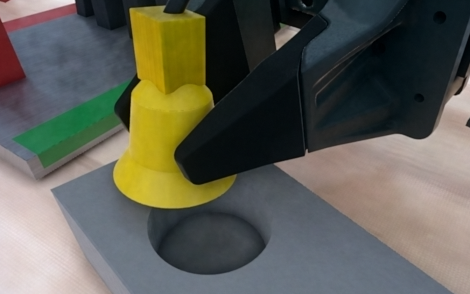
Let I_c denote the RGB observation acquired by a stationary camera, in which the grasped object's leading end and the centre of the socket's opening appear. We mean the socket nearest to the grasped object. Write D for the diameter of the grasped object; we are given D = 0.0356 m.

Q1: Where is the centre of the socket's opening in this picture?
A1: [211, 219]
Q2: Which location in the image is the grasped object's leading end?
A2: [177, 168]
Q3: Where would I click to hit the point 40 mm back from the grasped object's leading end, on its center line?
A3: [168, 26]
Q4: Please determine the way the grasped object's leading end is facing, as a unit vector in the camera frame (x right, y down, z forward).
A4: [-0.11, 0.78, 0.61]
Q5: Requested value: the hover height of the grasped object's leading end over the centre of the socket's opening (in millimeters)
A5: 9 mm
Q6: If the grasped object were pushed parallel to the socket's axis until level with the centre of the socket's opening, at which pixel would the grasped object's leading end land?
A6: [180, 188]
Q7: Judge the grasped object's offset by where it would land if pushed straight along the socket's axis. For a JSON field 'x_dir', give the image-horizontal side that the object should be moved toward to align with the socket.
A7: right
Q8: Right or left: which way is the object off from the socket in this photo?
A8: It's off to the left.
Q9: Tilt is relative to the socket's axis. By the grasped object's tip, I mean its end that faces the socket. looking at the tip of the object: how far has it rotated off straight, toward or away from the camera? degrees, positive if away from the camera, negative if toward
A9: -6.7°
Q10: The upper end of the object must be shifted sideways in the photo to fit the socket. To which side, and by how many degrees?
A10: Left, 2.3°
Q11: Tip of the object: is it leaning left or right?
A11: Left.
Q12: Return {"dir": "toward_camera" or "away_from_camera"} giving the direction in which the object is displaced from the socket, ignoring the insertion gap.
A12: {"dir": "away_from_camera"}
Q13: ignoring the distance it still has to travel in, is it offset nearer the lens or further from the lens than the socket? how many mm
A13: further from the lens, 14 mm
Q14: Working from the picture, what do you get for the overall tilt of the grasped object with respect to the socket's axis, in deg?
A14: 7.1°
